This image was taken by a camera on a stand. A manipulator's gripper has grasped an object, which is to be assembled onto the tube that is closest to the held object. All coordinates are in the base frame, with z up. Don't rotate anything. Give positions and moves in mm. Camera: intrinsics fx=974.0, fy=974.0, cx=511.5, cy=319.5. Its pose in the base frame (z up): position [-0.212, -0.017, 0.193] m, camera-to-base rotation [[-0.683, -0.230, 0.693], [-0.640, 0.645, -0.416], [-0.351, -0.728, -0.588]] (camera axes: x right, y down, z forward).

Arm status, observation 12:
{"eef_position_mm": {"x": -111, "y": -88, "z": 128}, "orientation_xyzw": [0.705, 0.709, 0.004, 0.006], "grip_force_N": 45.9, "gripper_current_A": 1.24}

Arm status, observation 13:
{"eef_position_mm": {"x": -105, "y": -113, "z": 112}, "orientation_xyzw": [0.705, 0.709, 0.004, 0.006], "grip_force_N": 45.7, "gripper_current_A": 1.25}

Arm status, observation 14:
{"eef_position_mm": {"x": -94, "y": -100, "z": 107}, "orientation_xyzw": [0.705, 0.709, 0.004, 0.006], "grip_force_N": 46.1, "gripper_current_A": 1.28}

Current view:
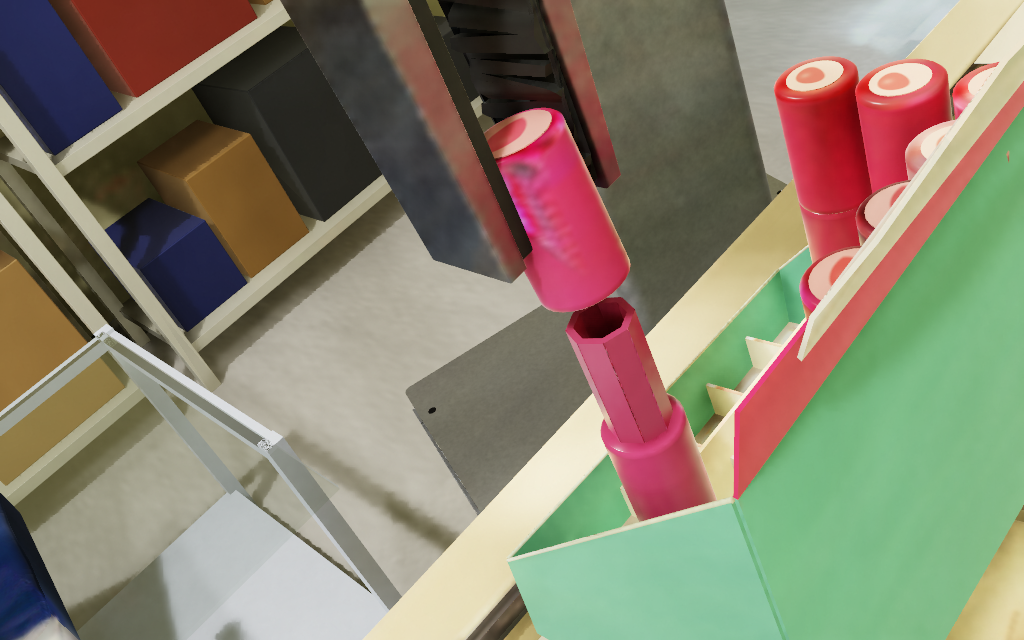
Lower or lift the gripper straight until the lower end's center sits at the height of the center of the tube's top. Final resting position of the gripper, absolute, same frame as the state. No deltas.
{"x": -94, "y": -100, "z": 98}
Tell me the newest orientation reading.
[0.705, 0.709, 0.004, 0.006]
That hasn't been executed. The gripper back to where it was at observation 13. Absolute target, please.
{"x": -105, "y": -113, "z": 112}
